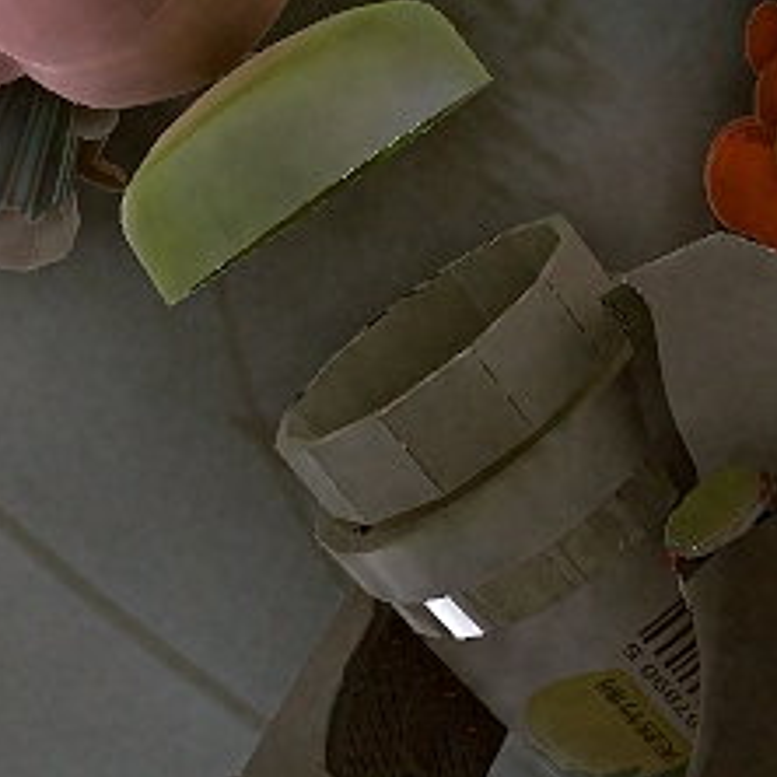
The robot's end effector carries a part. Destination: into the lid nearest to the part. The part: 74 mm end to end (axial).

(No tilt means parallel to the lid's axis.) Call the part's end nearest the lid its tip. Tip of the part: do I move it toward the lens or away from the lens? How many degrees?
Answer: Away from the lens, 6°
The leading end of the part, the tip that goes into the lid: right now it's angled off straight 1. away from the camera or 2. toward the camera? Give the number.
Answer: 2
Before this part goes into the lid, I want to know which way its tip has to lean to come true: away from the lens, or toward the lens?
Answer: Away from the lens
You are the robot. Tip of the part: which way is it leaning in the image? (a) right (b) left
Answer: b
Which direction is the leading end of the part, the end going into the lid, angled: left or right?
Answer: left
